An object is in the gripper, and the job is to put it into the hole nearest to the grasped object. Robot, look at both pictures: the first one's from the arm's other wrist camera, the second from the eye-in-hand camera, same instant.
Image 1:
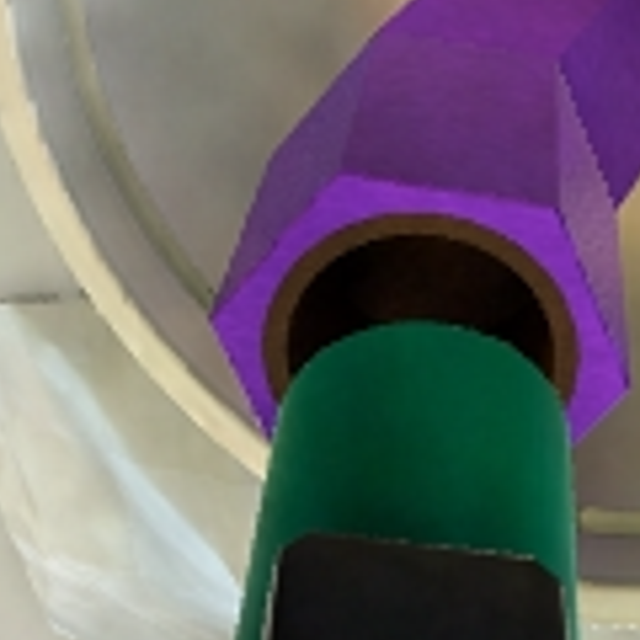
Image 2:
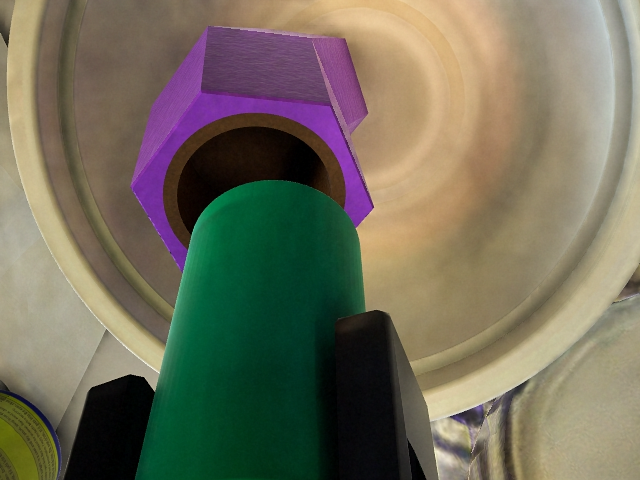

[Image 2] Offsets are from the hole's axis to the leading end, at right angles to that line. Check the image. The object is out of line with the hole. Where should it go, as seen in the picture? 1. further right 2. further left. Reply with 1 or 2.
2
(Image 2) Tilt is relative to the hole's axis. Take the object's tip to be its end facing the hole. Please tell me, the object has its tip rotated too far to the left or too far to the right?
Too far to the right.
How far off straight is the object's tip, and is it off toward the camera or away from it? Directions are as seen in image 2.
5°, toward the camera
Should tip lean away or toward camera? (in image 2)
away
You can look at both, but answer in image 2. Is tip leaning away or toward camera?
toward
